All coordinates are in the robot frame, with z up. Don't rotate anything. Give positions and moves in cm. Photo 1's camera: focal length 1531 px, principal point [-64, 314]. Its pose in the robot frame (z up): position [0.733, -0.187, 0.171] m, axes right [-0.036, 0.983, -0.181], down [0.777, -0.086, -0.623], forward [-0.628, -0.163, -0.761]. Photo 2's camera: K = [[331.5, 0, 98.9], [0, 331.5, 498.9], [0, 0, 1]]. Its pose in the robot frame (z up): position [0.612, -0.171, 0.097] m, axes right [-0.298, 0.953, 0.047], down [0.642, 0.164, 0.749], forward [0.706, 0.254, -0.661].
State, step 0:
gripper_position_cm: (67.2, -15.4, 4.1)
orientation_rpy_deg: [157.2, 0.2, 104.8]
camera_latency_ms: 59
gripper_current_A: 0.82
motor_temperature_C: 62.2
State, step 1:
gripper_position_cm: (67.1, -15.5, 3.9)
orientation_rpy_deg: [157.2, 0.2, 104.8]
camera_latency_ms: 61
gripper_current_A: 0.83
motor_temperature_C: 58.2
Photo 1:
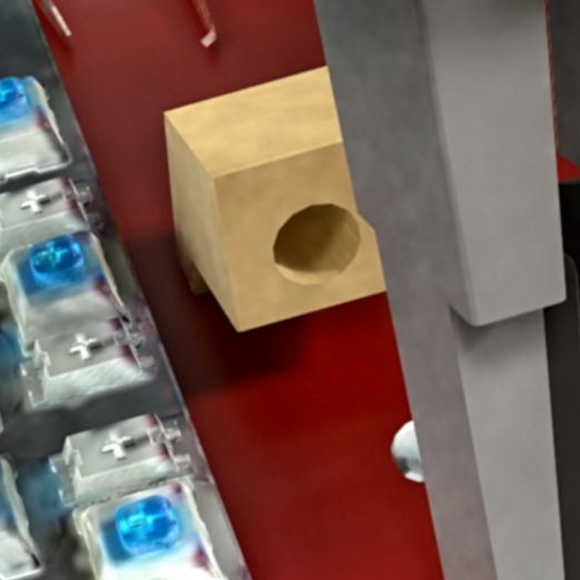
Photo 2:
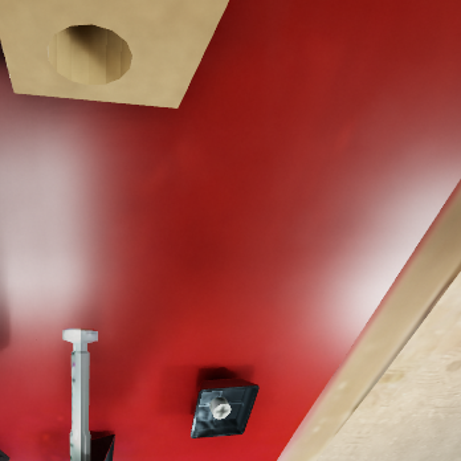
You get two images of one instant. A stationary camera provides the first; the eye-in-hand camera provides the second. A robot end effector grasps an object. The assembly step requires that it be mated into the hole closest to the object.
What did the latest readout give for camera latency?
61 ms
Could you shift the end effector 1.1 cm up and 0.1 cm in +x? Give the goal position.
(67.2, -15.5, 5.0)
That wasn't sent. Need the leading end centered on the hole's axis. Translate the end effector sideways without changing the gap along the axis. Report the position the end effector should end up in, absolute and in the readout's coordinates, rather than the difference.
(66.8, -15.5, 4.7)
